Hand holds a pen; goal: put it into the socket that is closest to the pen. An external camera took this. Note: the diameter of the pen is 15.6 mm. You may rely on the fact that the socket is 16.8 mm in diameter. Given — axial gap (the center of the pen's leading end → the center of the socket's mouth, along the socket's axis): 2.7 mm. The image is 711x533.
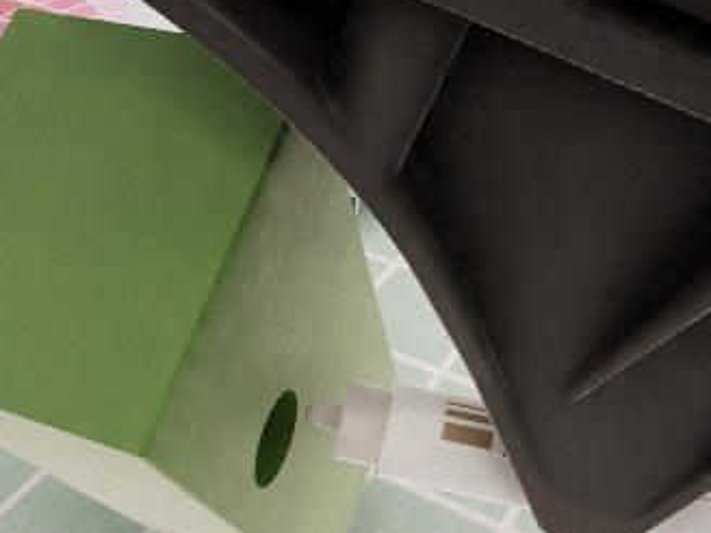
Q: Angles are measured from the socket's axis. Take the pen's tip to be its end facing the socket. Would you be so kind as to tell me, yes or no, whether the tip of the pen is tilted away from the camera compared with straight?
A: No
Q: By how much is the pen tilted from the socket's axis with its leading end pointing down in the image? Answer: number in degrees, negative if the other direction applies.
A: 5
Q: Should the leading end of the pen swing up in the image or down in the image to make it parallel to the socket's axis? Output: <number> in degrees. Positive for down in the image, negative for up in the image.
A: -5
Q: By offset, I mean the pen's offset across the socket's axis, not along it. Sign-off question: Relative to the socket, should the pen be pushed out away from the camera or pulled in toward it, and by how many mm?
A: In toward the camera, 2 mm
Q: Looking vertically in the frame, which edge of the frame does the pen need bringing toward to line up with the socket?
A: The bottom edge
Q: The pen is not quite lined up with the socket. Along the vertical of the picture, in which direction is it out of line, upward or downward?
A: Upward
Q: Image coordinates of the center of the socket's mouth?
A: (276, 439)
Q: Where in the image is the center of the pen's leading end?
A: (305, 411)
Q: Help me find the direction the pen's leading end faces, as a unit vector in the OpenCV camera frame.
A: [-0.97, -0.20, 0.11]
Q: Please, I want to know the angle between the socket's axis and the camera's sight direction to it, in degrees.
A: 73 degrees
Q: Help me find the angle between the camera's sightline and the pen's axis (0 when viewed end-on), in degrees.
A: 87 degrees
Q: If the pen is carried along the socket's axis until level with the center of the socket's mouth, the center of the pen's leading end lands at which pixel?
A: (290, 406)
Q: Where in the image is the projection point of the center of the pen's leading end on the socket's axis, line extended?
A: (292, 443)
